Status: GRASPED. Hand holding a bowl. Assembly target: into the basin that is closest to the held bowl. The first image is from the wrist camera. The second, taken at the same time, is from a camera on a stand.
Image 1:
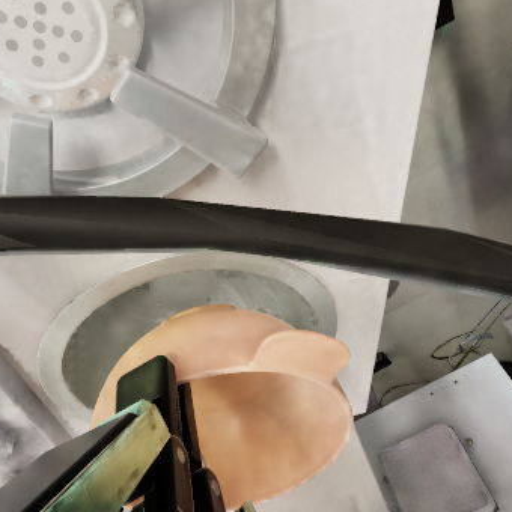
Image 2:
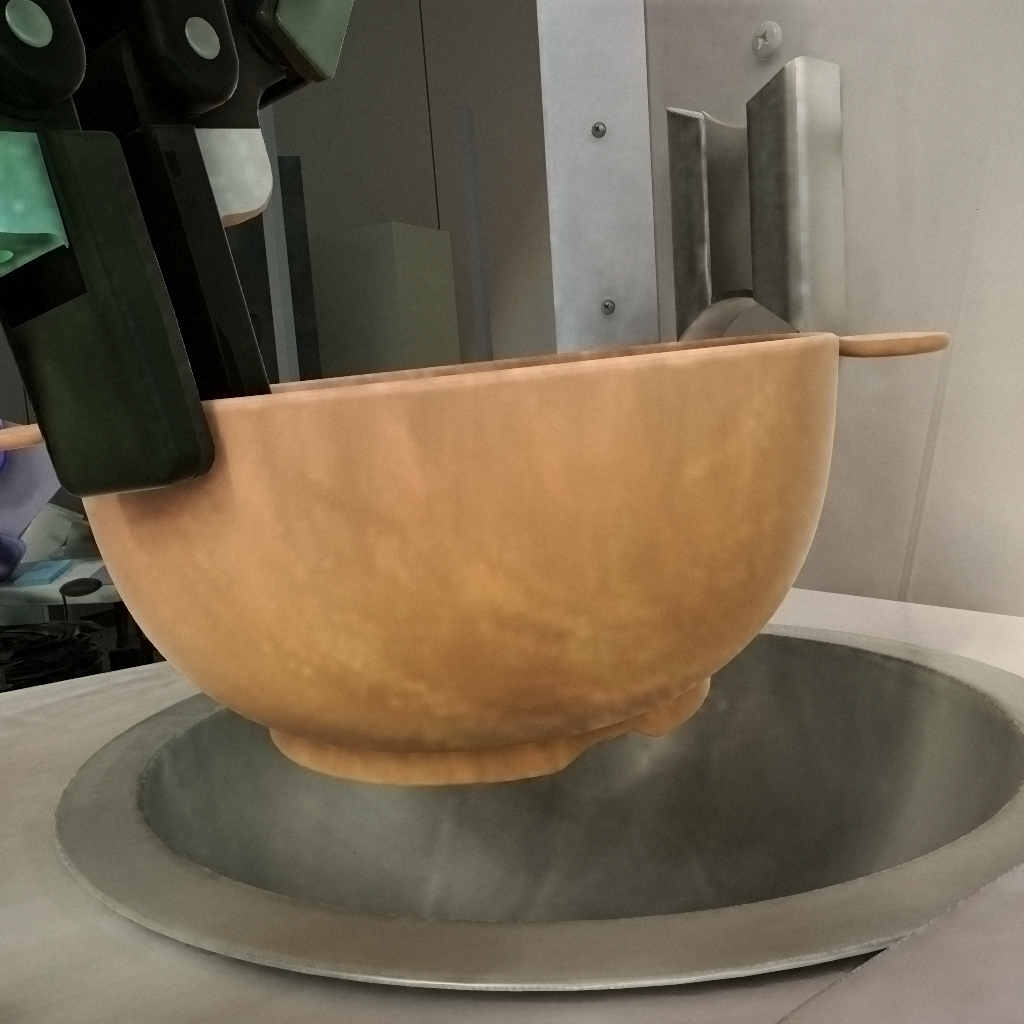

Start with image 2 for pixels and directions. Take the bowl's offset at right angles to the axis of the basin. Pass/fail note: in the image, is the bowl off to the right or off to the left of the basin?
Off to the left
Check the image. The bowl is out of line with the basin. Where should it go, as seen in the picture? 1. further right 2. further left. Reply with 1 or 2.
1
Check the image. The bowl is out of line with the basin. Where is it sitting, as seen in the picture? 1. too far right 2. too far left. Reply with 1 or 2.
2
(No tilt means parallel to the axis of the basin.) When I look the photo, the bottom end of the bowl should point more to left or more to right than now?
left
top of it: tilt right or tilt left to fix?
right
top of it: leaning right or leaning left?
left
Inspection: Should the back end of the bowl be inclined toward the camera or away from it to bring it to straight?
The back end should be inclined 3° away from the camera.
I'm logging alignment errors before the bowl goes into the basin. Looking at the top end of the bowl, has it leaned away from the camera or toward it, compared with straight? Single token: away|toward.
toward
